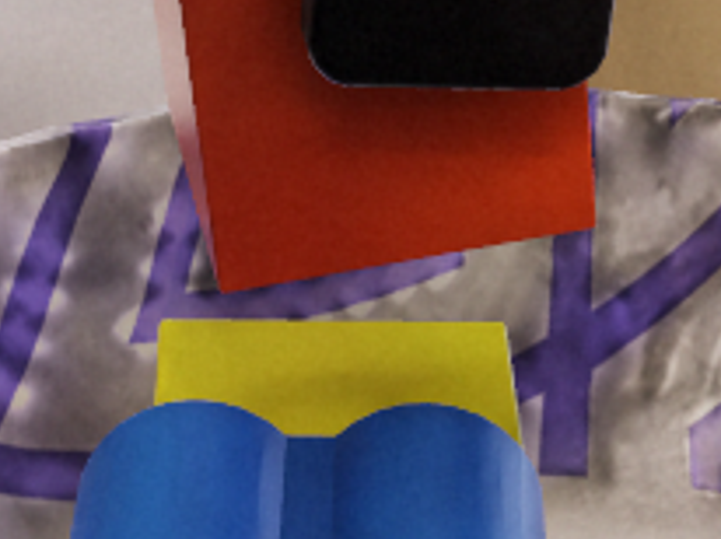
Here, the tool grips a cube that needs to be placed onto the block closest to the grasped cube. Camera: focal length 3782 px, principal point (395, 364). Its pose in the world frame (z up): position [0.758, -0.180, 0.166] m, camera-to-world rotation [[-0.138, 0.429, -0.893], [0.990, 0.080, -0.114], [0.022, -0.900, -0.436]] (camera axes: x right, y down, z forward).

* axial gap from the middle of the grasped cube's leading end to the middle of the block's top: 19.7 mm

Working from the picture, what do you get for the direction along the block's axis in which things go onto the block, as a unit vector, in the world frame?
[0.00, 0.00, -1.00]

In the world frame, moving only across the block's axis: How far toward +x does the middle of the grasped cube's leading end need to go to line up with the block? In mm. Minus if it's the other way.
1.0
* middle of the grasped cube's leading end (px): (374, 164)

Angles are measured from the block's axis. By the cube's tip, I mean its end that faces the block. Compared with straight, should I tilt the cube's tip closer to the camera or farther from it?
Closer to the camera.

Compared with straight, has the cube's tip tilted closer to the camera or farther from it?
Farther from the camera.
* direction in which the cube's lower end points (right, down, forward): [0.09, 0.81, 0.57]

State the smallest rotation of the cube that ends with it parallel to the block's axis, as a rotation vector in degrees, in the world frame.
[-5, -10, 0]

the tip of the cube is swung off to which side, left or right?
right
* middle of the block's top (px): (336, 394)

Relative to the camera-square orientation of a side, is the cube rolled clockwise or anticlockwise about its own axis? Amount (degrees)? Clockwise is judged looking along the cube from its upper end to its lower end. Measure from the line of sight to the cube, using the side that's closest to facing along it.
anticlockwise, 7°
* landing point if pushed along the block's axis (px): (370, 391)

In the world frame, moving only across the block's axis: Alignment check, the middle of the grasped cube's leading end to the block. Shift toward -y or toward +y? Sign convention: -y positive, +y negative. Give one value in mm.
2.6
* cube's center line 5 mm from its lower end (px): (369, 109)
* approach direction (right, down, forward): [-0.02, 0.90, 0.44]

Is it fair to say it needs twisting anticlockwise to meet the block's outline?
No

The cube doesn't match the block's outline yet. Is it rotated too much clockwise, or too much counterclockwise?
It's rotated too much counterclockwise.

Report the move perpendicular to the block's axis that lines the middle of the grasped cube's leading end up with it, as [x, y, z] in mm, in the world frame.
[1.0, -2.6, 0.0]
